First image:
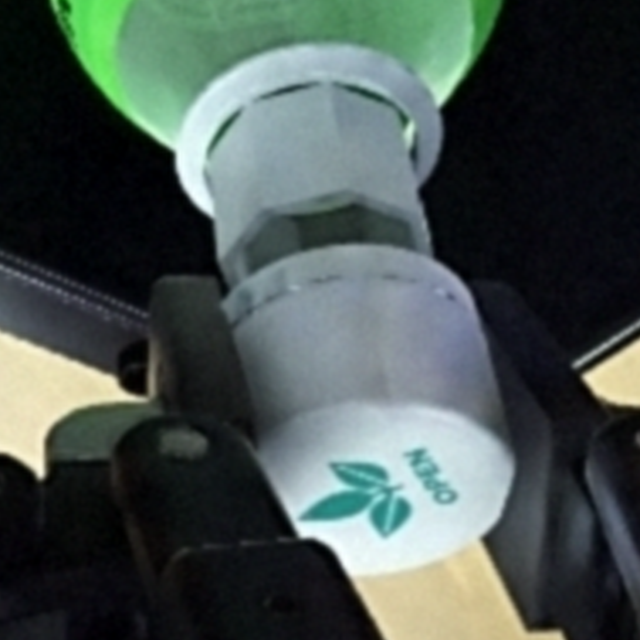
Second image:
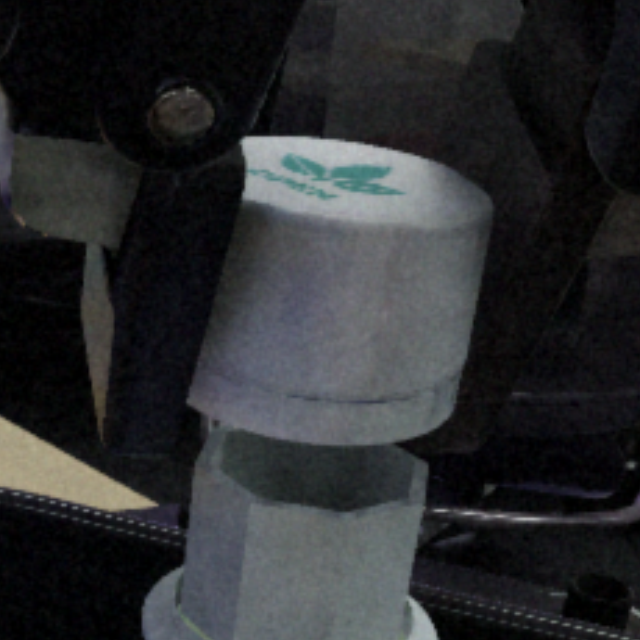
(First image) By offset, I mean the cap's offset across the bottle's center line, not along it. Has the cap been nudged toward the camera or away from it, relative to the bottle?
Away from it
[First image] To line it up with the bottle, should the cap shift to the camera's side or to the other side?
the camera's side
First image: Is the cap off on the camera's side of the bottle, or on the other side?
the other side
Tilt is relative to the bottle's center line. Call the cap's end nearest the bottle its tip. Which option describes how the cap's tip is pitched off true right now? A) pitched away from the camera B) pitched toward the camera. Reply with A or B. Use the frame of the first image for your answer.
A
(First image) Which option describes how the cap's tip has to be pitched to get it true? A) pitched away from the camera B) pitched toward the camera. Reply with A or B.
B
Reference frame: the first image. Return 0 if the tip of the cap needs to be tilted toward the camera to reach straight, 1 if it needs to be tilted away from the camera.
0
